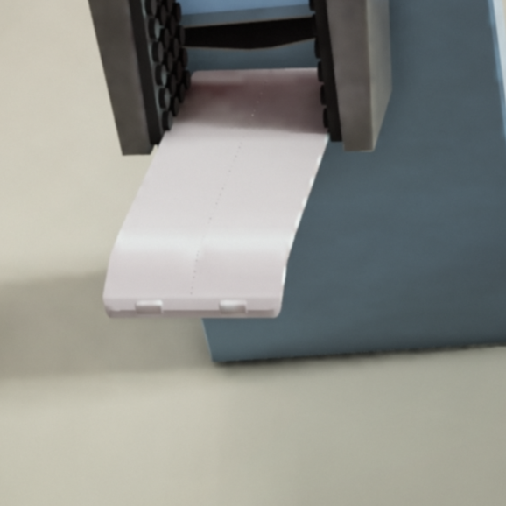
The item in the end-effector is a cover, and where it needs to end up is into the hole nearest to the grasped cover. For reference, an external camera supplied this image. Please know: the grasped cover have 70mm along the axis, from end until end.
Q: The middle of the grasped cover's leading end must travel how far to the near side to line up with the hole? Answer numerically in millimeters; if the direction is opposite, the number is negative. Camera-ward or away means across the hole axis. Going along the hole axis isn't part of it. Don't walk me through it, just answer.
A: 0
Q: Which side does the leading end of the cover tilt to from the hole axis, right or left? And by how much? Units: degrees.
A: right, 9°
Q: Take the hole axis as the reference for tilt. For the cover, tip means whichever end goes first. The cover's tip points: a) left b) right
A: b
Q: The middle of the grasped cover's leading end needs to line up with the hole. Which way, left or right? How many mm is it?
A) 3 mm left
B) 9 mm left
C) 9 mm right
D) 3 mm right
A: A
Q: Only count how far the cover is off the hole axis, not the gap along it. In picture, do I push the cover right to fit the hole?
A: No
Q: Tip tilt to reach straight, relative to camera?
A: 19° toward the camera.
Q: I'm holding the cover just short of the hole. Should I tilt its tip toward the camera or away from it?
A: Toward the camera.
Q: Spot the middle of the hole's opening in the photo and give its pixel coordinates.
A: [257, 35]
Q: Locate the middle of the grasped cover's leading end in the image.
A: [273, 74]
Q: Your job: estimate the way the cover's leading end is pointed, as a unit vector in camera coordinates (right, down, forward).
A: [0.20, -0.46, 0.87]
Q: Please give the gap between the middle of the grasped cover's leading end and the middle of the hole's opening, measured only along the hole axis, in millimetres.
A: 9 mm
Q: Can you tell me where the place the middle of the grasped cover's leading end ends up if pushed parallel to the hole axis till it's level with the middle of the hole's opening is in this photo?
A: [274, 34]
